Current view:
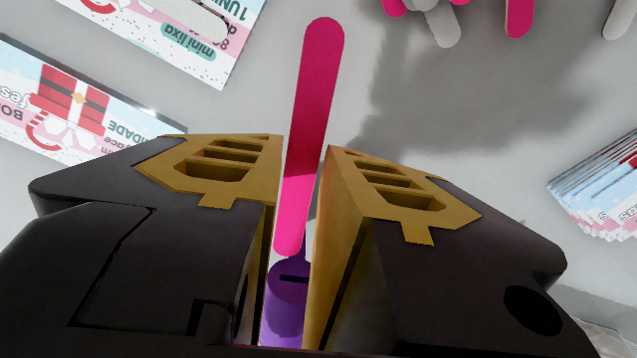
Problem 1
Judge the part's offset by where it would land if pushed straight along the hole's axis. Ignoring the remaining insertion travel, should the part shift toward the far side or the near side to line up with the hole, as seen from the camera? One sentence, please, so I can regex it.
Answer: It should shift toward the near side.
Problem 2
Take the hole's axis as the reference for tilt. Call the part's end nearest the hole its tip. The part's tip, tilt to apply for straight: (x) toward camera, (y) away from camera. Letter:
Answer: y
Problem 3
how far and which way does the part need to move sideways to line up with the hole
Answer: 5.5 mm right
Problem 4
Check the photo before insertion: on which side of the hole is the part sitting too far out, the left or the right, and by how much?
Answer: The left, 5.5 mm
